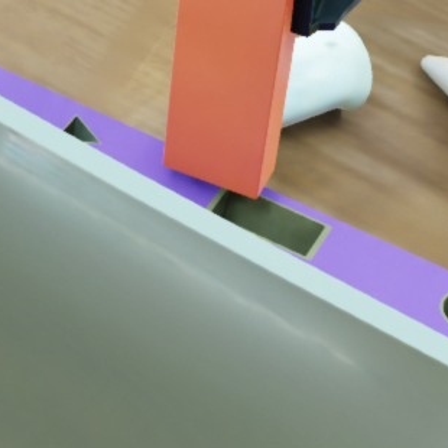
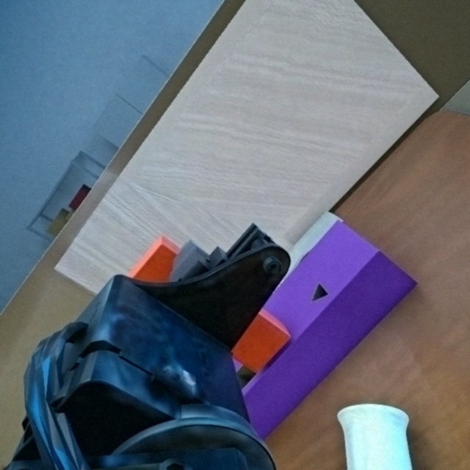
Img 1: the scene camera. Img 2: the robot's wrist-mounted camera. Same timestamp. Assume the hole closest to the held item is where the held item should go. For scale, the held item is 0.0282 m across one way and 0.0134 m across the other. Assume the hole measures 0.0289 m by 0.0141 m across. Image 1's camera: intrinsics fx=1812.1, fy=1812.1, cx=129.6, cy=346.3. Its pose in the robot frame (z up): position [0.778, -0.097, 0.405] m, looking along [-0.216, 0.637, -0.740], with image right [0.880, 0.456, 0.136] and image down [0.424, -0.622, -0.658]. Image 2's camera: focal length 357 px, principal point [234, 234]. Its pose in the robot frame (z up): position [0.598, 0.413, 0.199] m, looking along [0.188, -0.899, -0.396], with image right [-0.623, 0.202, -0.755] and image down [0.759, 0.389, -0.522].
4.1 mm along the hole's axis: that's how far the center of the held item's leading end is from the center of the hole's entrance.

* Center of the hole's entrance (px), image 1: [268, 219]
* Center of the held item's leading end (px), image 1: [218, 168]
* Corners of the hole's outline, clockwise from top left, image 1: [231, 183], [325, 226], [305, 256], [209, 212]
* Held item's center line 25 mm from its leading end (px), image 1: [226, 100]
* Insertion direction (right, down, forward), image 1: [-0.14, 0.66, 0.74]
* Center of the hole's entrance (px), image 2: [252, 366]
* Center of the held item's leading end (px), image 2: [270, 348]
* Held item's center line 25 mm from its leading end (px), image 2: [238, 326]
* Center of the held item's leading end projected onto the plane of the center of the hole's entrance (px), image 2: [275, 351]
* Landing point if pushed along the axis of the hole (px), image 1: [215, 178]
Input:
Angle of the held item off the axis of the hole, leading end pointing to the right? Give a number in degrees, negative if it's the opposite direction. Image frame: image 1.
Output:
+4
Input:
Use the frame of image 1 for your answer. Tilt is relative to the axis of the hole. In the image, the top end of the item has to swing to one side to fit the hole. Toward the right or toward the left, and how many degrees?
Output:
Toward the right, 4°
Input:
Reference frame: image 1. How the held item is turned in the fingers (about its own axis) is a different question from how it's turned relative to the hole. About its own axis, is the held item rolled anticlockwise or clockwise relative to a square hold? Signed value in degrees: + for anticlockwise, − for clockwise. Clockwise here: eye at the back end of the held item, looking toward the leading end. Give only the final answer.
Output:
-1
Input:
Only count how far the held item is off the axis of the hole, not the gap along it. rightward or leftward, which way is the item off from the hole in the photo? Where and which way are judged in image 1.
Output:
leftward
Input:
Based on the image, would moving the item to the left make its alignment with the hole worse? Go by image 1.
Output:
Yes
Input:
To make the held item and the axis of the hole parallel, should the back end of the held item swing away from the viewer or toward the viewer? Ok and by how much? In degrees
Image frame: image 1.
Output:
3° away
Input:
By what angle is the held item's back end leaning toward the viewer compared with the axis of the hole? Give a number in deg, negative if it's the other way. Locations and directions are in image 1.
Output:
+3
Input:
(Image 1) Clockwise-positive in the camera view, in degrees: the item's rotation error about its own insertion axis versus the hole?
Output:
-3°
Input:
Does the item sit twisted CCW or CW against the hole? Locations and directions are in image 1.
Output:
It sits twisted 3° CCW.
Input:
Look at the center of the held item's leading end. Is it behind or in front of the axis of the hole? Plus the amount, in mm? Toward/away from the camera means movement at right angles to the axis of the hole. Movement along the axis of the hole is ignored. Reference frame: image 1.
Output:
11 mm behind
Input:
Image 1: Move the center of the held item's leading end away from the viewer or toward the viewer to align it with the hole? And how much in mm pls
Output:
11 mm toward
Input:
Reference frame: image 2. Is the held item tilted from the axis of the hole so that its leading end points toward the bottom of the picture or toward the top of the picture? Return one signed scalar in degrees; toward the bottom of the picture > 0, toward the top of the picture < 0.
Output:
+5
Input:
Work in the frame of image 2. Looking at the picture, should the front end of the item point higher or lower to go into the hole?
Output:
higher
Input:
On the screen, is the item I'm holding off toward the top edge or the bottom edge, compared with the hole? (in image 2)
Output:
top
